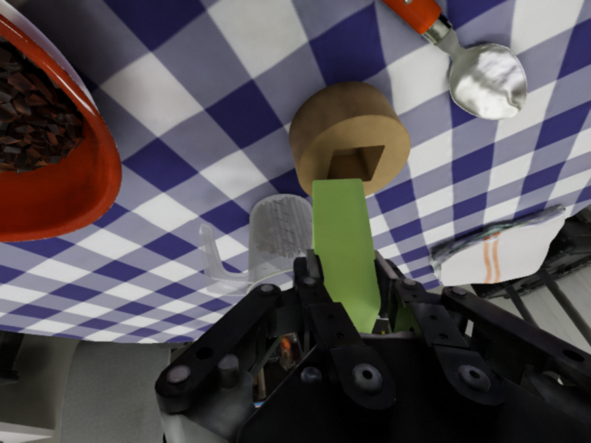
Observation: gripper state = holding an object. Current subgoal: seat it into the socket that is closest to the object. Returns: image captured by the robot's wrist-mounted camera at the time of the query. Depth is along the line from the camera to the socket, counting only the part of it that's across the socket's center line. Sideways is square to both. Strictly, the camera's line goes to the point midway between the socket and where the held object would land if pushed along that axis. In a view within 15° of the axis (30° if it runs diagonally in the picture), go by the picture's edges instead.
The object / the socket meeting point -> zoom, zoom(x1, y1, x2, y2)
zoom(230, 80, 460, 310)
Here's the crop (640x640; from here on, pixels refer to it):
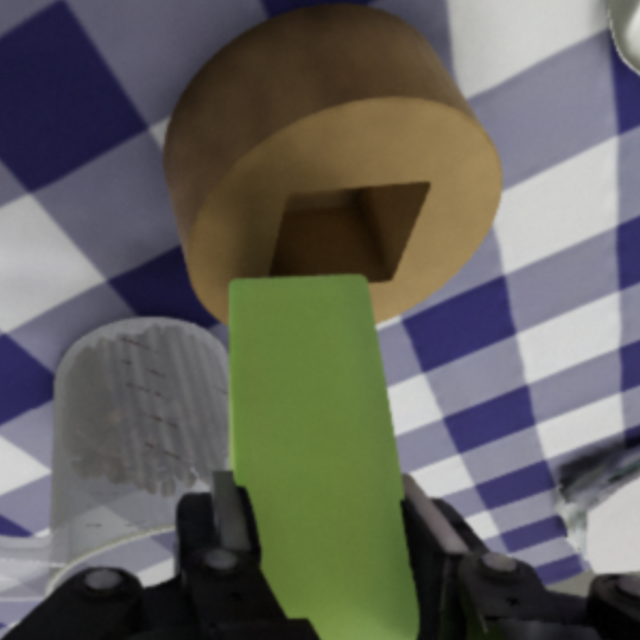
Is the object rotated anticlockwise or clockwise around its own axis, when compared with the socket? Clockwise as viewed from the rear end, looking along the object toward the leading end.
Anticlockwise
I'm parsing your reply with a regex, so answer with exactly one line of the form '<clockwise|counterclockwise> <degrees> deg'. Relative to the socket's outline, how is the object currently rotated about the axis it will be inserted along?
counterclockwise 5.5 deg
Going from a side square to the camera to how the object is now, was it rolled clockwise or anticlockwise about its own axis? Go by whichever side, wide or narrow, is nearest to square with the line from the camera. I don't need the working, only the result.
Clockwise
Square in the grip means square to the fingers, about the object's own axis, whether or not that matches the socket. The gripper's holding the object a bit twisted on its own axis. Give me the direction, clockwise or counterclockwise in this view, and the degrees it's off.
Counterclockwise, 5.1°
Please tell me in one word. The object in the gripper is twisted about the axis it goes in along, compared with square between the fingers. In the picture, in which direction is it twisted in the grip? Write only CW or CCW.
CCW
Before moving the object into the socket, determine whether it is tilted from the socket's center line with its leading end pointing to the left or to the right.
Right
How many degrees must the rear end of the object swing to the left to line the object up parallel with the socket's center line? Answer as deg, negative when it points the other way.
-10.1
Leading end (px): (293, 312)
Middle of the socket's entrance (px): (344, 240)
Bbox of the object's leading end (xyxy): [230, 270, 363, 349]
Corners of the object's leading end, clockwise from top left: (231, 273), (363, 270), (347, 346), (230, 349)
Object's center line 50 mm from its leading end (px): (310, 494)
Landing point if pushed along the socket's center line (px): (274, 258)
